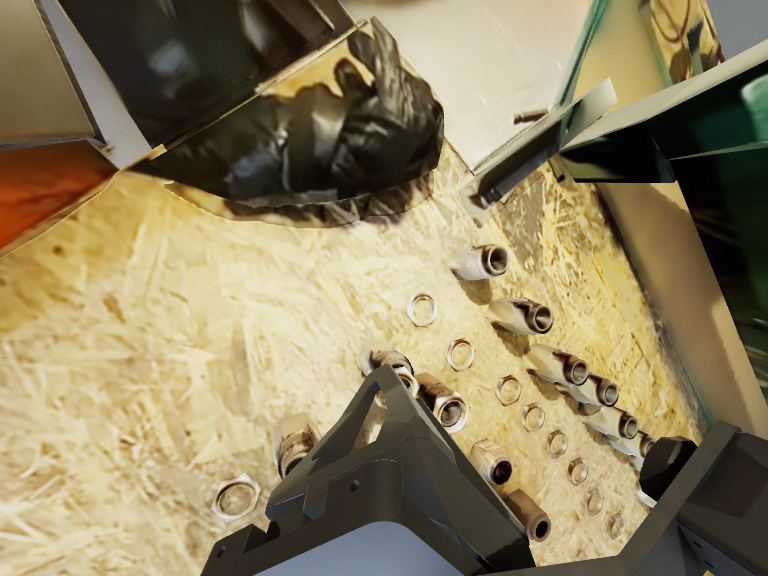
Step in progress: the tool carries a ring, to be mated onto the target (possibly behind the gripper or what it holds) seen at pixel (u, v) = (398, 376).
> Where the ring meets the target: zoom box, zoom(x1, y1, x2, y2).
zoom(340, 350, 440, 450)
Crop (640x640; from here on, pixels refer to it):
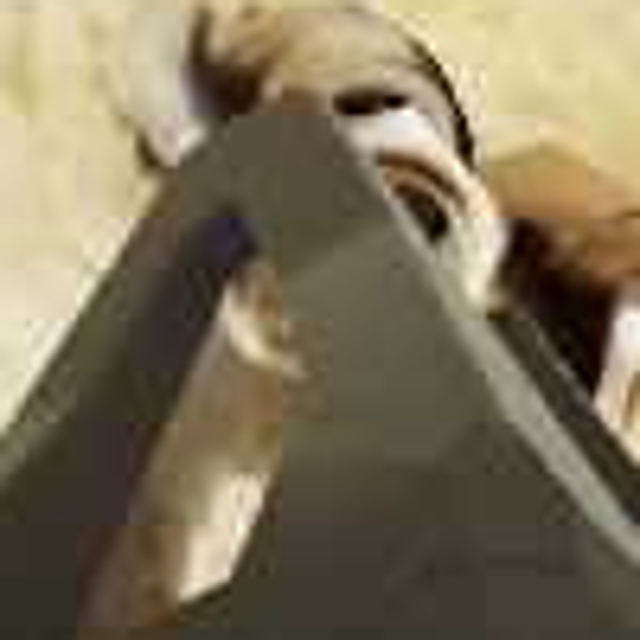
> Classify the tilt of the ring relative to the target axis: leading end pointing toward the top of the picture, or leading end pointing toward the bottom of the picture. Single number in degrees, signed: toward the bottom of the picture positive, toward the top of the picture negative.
-13
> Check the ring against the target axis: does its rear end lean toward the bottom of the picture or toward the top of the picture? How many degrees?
13 degrees down
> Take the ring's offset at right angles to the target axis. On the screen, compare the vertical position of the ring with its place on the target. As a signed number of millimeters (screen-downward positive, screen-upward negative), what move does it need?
-3.3 mm
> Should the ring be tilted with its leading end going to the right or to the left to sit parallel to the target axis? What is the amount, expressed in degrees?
10 degrees left
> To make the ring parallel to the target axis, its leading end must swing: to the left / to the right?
left
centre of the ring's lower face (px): x=347, y=244
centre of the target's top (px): x=375, y=168
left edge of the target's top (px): x=271, y=181
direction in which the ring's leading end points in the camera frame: [-0.19, -0.25, 0.95]
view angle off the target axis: 30 degrees
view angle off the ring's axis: 36 degrees
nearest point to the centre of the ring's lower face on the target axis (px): x=416, y=199
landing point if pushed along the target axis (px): x=309, y=210
